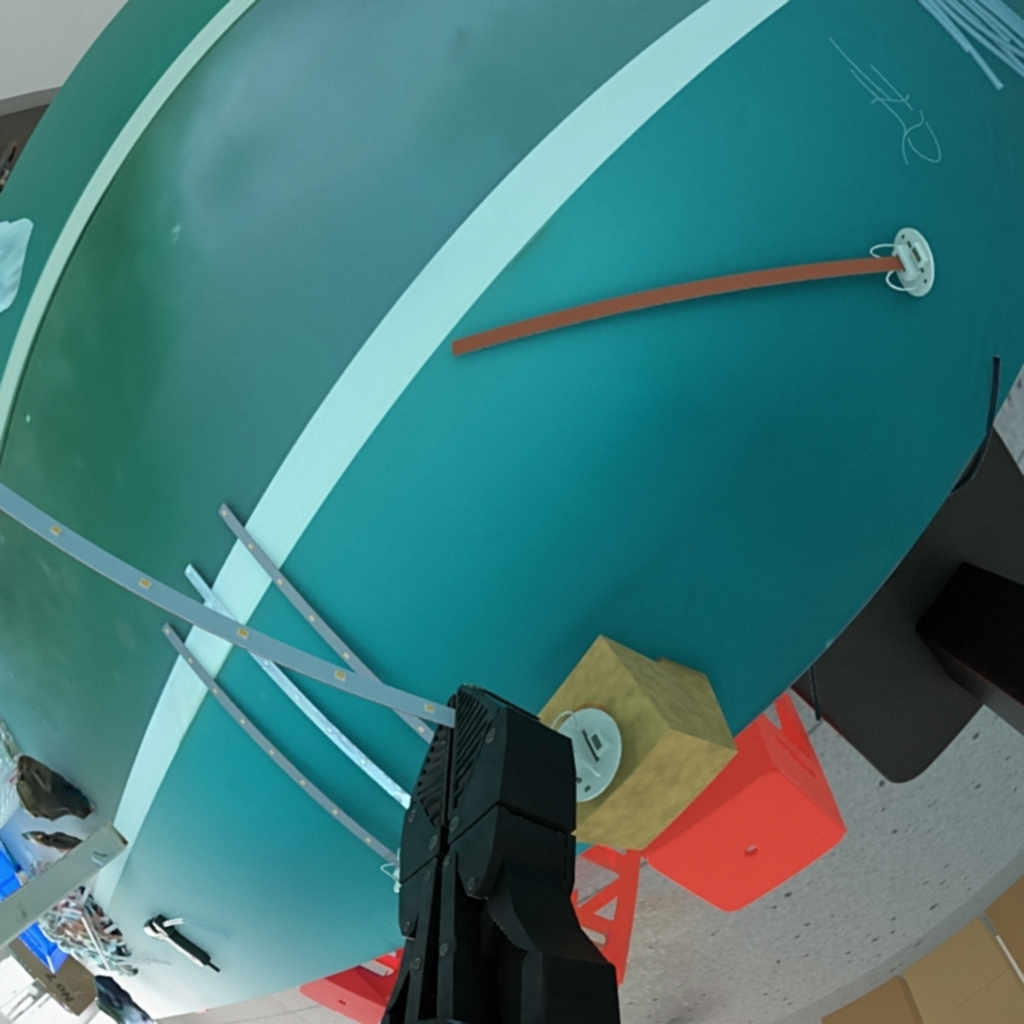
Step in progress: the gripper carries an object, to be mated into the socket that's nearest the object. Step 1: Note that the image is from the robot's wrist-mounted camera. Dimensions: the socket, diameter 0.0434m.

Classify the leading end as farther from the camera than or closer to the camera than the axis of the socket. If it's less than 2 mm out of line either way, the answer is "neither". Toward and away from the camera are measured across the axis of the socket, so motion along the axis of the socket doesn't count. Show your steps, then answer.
Leading end at (584, 755), socket at (580, 744)
Gap along the axis ≈ 11.4 mm
Pushed straight in, it lands at (603, 760)
Its miss has a component of 26.9 px closer to the camera
Scale that way ≈ 1.39 px/mm
Offset = 26.9 / 1.39 = 19.4 mm
So: closer

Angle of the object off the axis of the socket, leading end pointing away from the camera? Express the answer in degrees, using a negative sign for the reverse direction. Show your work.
Leading end at (584, 755)
50 mm back along its center line: (492, 730)
If it were straight, that would be at (488, 723)
The difference has a component of 5.5 px closer to the camera
At about 1.27 px/mm, that's 5.5 / 1.27 = 4.3 mm
Its rear end leans asin(4.3 / 50) = 5° that way, so its leading end points farther from the camera
So: 5

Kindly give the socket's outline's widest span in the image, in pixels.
89

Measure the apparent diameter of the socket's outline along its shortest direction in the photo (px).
56

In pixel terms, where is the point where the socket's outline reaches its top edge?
(595, 702)

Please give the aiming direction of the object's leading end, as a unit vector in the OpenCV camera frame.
[0.77, 0.46, 0.43]

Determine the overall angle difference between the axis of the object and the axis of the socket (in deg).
6
